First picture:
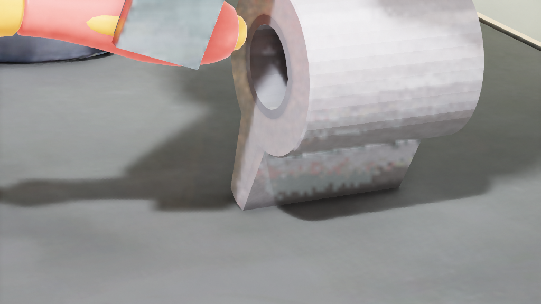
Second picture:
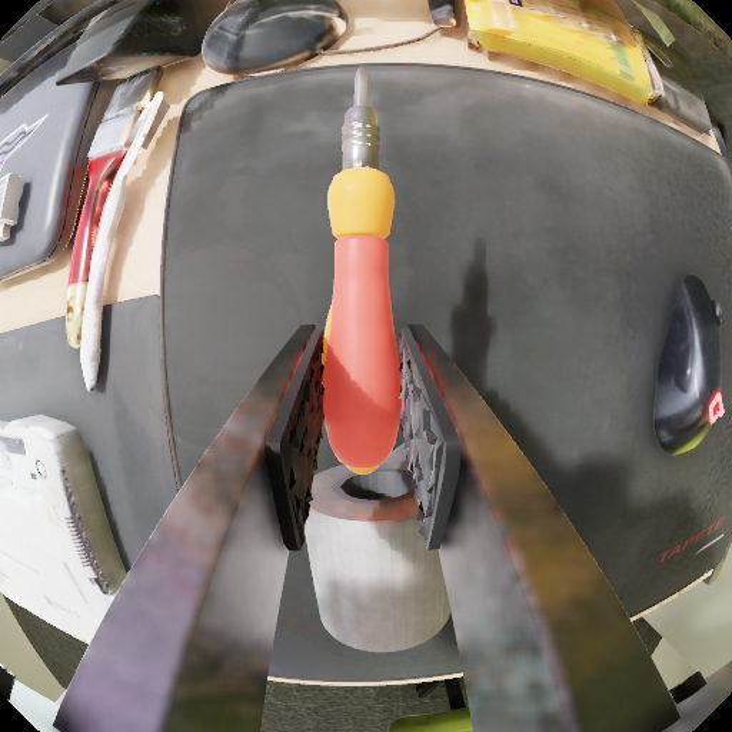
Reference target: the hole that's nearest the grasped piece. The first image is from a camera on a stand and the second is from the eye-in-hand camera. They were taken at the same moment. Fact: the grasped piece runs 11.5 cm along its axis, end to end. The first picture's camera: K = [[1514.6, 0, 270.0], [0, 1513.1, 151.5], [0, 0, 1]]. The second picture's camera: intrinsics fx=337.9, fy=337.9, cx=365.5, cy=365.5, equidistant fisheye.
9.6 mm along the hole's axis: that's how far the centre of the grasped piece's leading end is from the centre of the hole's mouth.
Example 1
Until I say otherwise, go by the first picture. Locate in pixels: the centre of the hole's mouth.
[268, 67]

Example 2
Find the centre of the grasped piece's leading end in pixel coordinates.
[244, 33]

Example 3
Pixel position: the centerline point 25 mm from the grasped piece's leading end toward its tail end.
[158, 24]

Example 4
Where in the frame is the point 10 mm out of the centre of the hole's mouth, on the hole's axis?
[235, 70]

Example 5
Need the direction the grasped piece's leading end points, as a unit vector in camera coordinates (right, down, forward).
[0.90, 0.07, 0.42]

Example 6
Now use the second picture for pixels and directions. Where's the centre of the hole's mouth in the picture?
[377, 484]

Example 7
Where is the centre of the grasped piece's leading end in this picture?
[362, 470]

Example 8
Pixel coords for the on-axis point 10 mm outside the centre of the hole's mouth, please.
[375, 455]

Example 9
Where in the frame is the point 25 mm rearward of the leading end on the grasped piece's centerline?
[362, 387]

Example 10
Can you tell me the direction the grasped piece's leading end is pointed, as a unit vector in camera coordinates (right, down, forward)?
[0.00, 0.97, 0.23]

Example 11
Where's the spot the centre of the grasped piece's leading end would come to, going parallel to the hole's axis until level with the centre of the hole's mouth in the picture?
[364, 500]

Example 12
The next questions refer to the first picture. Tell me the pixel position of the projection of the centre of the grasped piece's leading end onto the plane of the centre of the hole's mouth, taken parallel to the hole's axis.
[276, 30]

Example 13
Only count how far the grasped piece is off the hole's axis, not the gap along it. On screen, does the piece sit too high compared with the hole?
Yes

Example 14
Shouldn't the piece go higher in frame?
No

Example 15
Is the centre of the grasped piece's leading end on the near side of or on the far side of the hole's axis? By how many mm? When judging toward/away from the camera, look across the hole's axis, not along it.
8 mm to the near side

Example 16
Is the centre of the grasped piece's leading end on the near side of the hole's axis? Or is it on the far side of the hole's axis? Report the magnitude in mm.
8 mm to the near side

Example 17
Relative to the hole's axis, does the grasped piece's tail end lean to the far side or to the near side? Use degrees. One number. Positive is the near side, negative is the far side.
-0.2

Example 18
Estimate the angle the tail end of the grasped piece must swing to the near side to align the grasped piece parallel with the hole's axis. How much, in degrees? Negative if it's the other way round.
0.2

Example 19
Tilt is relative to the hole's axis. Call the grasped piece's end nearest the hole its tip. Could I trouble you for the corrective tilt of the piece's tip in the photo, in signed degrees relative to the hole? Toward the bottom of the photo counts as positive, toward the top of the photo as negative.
-10.8°

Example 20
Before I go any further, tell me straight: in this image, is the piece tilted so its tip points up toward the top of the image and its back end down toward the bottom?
No
